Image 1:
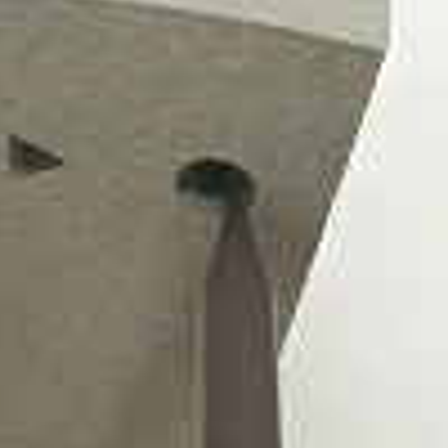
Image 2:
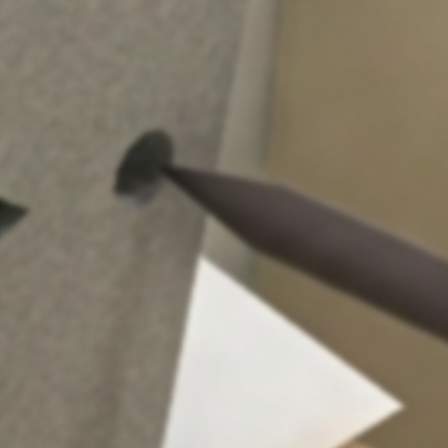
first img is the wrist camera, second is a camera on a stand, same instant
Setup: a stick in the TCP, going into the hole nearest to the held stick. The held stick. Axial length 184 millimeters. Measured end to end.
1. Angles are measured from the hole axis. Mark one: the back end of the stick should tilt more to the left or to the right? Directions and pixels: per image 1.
left

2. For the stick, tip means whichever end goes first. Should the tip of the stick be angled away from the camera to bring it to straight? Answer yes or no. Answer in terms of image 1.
yes

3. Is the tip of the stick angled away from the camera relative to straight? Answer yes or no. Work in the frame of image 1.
no

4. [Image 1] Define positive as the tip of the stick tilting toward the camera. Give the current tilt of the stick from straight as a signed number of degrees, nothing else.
3

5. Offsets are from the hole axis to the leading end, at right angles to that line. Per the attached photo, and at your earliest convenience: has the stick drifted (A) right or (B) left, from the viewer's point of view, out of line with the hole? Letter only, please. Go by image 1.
A

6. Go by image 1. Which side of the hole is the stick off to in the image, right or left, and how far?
Right, 2.4 mm
